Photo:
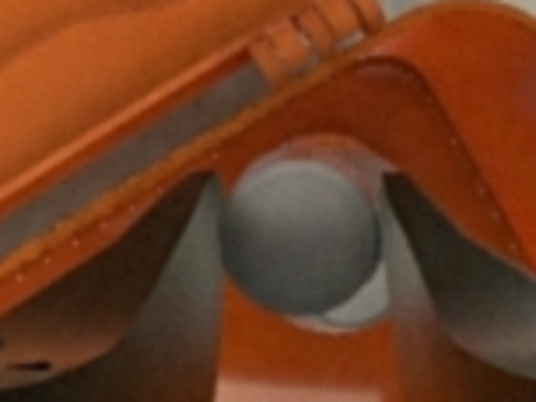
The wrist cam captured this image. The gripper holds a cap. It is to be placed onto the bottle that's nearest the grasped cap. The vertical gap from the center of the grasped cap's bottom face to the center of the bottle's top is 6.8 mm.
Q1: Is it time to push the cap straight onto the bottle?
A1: Not yet. Swing the cap's tail end 3.6 deg right, pivoting on its leading end. Shift the cap 1.0 cm right and 1.2 cm down in the image. Then slide it straight on.
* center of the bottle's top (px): [350, 275]
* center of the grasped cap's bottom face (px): [301, 220]
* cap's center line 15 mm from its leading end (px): [299, 235]
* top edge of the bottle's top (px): [351, 218]
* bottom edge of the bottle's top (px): [349, 331]
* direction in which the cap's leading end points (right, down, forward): [0.05, -0.06, 1.00]
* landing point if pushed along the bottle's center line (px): [300, 214]
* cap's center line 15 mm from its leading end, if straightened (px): [304, 233]
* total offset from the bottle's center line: 1.6 cm
